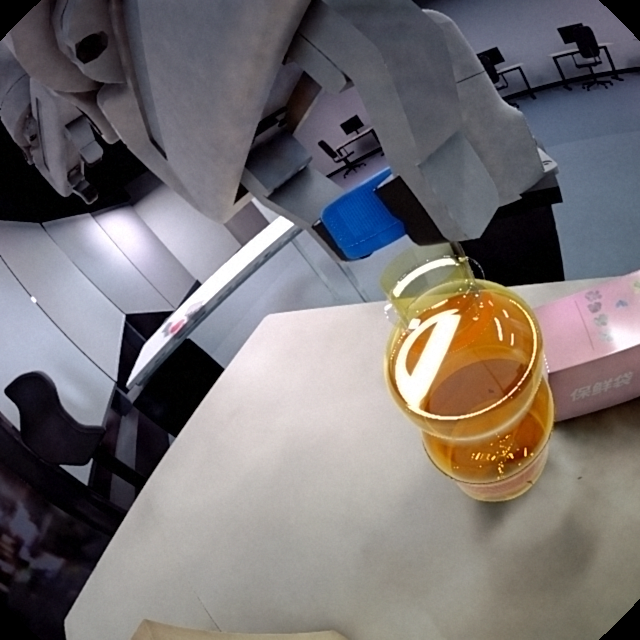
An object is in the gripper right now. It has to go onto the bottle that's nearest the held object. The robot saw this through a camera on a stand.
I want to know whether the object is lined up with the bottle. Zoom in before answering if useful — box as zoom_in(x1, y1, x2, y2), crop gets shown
zoom_in(330, 150, 530, 350)
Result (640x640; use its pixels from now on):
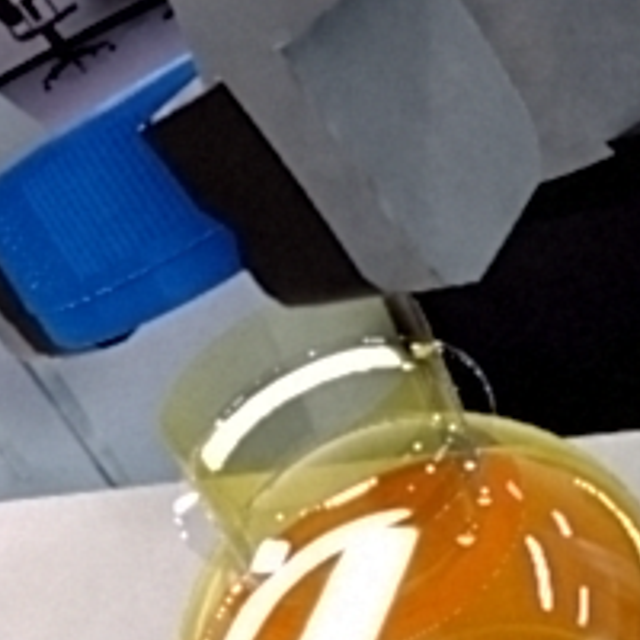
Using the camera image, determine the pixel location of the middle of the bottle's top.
(314, 418)
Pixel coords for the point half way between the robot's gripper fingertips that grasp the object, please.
(250, 298)
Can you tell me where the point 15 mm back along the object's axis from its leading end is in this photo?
(99, 103)
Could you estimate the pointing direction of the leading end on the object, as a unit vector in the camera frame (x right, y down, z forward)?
[0.57, 0.77, 0.30]
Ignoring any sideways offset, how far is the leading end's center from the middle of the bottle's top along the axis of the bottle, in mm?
18 mm
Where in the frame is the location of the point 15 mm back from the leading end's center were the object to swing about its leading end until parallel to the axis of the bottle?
(103, 104)
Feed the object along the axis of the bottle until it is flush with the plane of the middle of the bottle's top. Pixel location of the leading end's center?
(288, 417)
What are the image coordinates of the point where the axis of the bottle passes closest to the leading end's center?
(225, 253)
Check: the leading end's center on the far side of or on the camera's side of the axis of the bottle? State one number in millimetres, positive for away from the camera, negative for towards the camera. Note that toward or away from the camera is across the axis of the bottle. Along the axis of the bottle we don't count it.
2
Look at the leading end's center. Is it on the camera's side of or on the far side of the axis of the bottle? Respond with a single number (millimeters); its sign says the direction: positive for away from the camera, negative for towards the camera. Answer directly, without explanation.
2
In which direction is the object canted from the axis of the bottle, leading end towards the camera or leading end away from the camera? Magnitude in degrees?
Towards, 10°
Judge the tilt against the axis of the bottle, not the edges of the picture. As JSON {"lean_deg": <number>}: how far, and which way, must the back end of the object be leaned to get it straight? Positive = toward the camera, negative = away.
{"lean_deg": 10}
